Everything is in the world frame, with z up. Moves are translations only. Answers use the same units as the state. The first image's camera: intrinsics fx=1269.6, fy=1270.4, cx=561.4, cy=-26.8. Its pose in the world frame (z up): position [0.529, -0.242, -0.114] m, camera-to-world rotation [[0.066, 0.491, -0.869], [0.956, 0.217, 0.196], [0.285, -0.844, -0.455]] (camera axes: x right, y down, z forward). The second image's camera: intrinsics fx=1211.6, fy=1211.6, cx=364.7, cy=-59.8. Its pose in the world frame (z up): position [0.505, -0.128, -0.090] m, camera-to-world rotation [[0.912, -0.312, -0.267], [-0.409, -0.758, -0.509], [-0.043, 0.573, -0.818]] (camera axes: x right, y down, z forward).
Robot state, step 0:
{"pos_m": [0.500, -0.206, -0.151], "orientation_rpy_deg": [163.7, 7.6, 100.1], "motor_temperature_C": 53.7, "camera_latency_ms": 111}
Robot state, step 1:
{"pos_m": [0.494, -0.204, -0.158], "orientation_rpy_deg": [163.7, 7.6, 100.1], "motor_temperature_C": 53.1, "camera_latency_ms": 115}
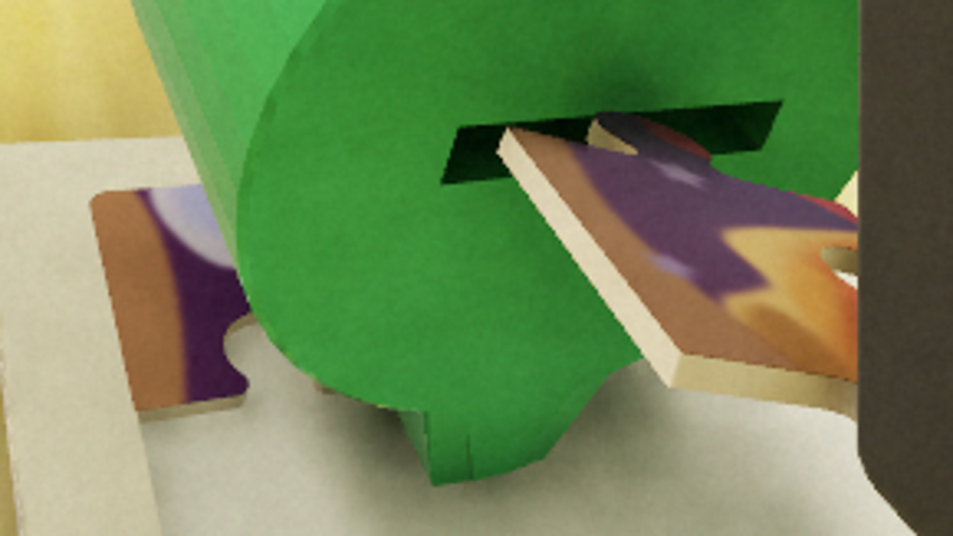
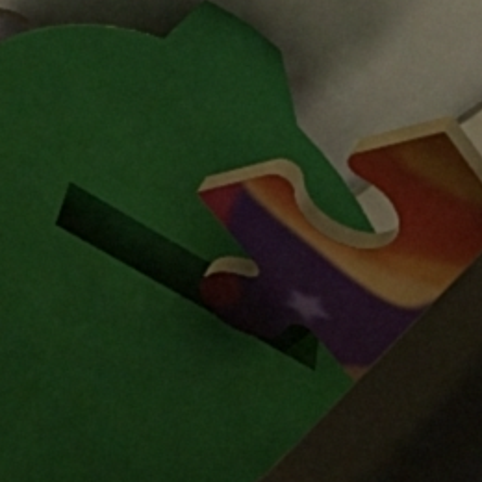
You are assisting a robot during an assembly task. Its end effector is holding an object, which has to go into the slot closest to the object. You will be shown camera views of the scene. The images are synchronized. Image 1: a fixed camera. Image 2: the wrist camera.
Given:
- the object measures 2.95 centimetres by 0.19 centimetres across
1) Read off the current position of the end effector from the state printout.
[0.494, -0.204, -0.158]
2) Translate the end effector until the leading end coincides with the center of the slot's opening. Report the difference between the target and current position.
[-0.002, 0.001, -0.003]
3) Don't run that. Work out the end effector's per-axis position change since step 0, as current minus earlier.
[-0.006, 0.002, -0.007]
